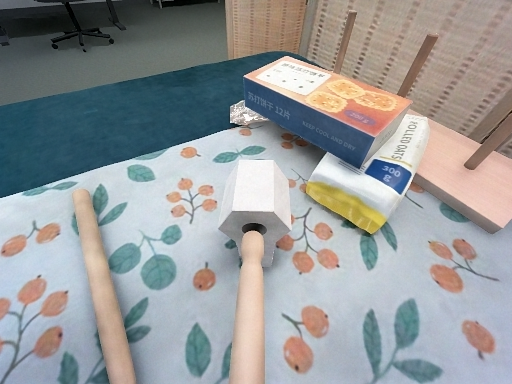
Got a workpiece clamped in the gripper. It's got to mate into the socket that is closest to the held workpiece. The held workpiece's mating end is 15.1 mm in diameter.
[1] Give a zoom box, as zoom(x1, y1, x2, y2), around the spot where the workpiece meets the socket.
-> zoom(180, 210, 310, 340)
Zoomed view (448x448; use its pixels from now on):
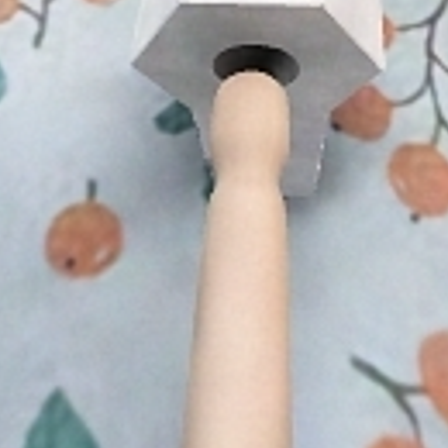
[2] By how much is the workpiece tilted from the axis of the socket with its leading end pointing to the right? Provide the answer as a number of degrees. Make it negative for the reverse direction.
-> -1
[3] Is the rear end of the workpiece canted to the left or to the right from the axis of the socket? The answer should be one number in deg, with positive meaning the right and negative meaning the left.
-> 1
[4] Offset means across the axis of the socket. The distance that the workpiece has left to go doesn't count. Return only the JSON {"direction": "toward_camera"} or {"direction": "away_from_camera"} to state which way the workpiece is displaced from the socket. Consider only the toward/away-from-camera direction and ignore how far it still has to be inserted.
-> {"direction": "toward_camera"}
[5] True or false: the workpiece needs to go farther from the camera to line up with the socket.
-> True
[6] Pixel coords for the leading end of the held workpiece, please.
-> [252, 76]
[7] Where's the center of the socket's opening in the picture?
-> [255, 68]
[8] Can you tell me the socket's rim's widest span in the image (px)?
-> 88
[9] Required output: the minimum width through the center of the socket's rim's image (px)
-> 46
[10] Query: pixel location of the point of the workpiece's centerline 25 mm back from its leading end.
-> [247, 196]
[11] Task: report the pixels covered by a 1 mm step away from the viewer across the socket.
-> 2.4
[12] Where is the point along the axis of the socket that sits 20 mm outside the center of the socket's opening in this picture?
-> [250, 155]
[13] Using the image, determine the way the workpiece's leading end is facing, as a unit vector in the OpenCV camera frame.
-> [0.03, -0.74, 0.67]
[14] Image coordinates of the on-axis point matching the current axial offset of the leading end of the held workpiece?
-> [253, 100]
